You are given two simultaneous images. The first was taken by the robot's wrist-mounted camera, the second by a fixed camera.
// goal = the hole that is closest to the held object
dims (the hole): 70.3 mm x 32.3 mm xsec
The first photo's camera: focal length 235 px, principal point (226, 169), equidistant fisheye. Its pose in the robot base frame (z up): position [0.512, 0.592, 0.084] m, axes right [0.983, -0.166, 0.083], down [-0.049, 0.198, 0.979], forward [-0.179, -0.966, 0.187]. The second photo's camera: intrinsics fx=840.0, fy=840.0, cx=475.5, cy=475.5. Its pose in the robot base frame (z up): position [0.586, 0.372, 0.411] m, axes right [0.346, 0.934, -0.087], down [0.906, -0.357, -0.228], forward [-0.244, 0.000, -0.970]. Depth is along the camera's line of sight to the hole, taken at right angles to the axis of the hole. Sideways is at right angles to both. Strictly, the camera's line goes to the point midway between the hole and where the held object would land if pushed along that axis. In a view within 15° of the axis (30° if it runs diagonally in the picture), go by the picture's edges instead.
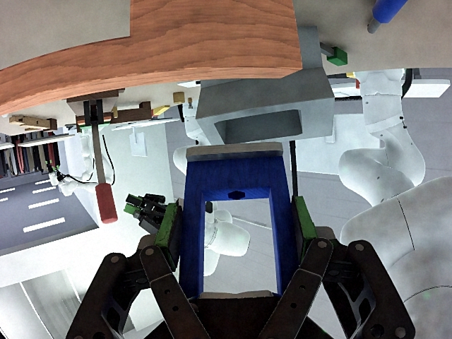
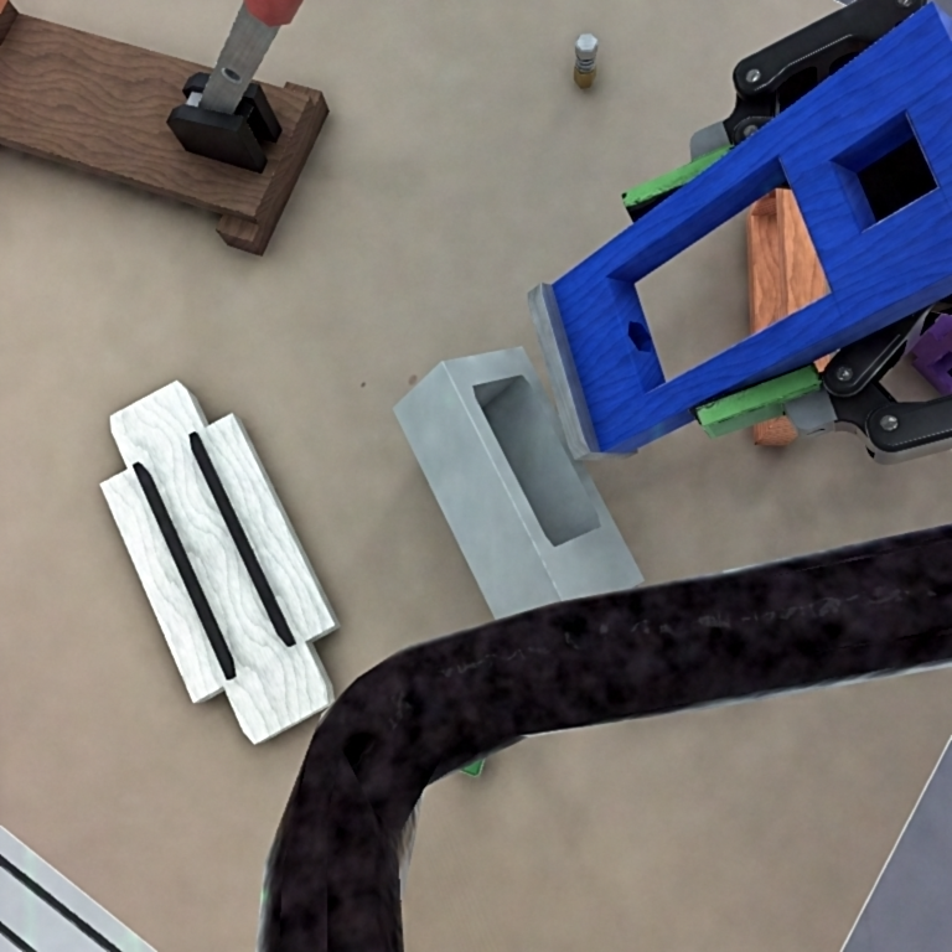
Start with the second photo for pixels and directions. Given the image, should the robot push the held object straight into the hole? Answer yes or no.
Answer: No. Tilt the held object's back end 5° up in the image, pivoting on its leading end. Roll it 13° counterclockwise, as seen from its back end. Shift the held object 16.5 mm down in the image and 10.7 mm towards the camera. Then push it straight in.
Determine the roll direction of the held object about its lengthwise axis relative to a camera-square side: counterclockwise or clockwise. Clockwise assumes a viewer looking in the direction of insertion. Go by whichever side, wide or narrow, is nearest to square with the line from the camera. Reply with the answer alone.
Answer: clockwise
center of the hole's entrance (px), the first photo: (259, 128)
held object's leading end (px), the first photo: (234, 156)
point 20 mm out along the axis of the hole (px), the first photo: (260, 147)
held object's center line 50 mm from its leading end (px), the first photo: (237, 219)
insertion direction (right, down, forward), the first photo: [0.05, -0.86, 0.51]
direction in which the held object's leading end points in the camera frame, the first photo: [-0.01, -0.83, 0.56]
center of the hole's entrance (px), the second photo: (537, 456)
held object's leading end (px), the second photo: (574, 376)
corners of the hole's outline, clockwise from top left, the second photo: (469, 386), (524, 373), (603, 525), (551, 548)
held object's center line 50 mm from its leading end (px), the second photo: (678, 312)
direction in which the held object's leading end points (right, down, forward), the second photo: [-0.62, 0.35, 0.71]
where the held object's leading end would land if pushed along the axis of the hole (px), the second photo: (527, 413)
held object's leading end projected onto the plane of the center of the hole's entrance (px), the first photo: (235, 126)
